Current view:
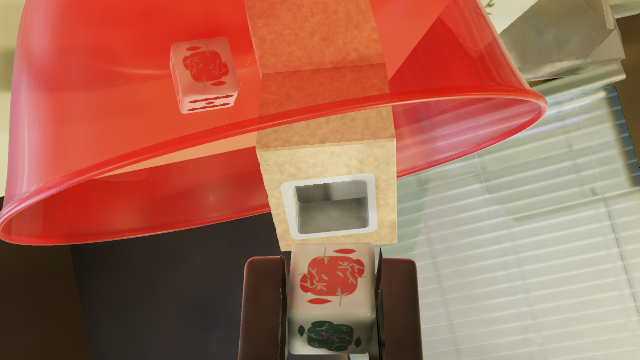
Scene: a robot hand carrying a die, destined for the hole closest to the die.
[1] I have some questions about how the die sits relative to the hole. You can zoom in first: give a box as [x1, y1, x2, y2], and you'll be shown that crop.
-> [150, 40, 470, 360]
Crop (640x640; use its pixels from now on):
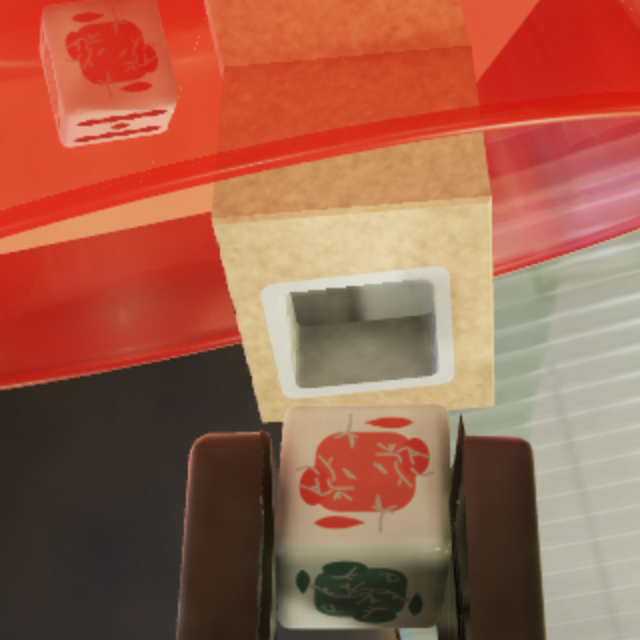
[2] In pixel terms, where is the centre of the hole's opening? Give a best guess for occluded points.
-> (361, 336)
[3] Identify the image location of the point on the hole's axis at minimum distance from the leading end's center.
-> (365, 477)
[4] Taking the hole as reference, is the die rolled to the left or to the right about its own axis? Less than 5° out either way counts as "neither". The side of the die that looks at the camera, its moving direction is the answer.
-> right
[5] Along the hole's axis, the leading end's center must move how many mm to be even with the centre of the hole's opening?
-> 18.9 mm
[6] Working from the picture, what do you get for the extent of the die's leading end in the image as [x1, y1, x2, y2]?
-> [283, 395, 450, 492]
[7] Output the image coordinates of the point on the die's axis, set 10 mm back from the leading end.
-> (364, 534)
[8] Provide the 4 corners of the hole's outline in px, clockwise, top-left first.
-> (275, 290), (433, 278), (440, 378), (296, 389)
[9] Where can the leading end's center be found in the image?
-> (364, 446)
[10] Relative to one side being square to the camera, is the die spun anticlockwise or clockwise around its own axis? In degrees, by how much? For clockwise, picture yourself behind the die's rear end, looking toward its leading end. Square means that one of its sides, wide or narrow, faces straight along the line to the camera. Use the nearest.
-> clockwise, 2°
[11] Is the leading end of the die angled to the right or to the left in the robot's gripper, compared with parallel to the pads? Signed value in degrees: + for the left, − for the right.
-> -1
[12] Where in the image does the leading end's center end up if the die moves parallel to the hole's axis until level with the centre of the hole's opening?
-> (360, 303)
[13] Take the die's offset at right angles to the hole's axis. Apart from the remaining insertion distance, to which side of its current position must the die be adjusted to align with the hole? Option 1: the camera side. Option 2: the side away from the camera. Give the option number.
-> 2
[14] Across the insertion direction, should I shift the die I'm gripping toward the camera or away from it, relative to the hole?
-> I should shift it away from the camera.
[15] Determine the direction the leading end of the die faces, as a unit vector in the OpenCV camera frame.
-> [0.01, -0.75, 0.66]
